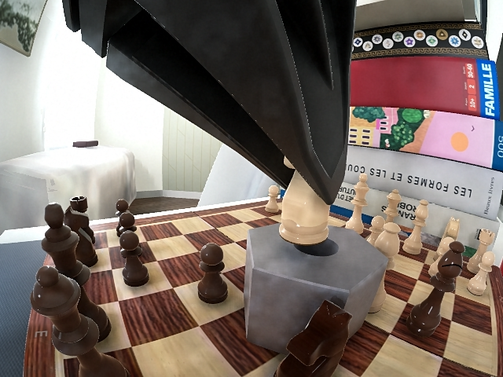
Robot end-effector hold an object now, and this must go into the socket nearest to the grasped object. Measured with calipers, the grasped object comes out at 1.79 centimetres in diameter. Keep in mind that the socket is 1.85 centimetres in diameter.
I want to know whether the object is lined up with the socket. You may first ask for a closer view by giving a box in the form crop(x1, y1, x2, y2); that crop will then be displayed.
crop(230, 150, 370, 290)
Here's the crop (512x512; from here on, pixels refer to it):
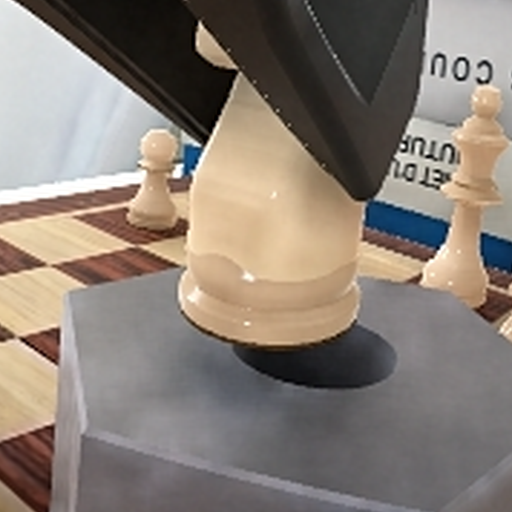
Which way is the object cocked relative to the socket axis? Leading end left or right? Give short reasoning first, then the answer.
Leading end at (268, 306)
10 mm back along its center line: (276, 212)
If it were straight, that would be at (282, 211)
The difference has a component of 5.6 px left
At about 10.38 px/mm, that's 5.6 / 10.38 = 0.5 mm
Its tail end leans asin(0.5 / 10) = 3° that way, so its leading end points right
So: Right
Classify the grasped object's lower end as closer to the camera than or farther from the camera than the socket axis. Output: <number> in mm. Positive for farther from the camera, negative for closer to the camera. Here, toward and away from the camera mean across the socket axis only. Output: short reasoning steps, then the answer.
Leading end at (268, 306), socket at (313, 347)
Gap along the axis ≈ 5.9 mm
Pushed straight in, it lands at (260, 359)
Its miss has a component of 20.4 px closer to the camera
Scale that way ≈ 4.15 px/mm
Offset = 20.4 / 4.15 = 4.9 mm
So: -4.9
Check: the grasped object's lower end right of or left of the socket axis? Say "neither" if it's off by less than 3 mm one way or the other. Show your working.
Leading end at (268, 306), socket at (313, 347)
Gap along the axis ≈ 5.9 mm
Pushed straight in, it lands at (260, 359)
Its miss has a component of 50.9 px left
Scale that way ≈ 9.45 px/mm
Offset = 50.9 / 9.45 = 5.4 mm
So: Left
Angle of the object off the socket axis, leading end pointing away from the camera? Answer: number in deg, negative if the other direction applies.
3
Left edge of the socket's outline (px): (229, 333)
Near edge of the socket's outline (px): (309, 387)
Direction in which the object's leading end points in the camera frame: [0.01, 0.97, 0.25]
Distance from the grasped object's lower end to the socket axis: 7.3 mm
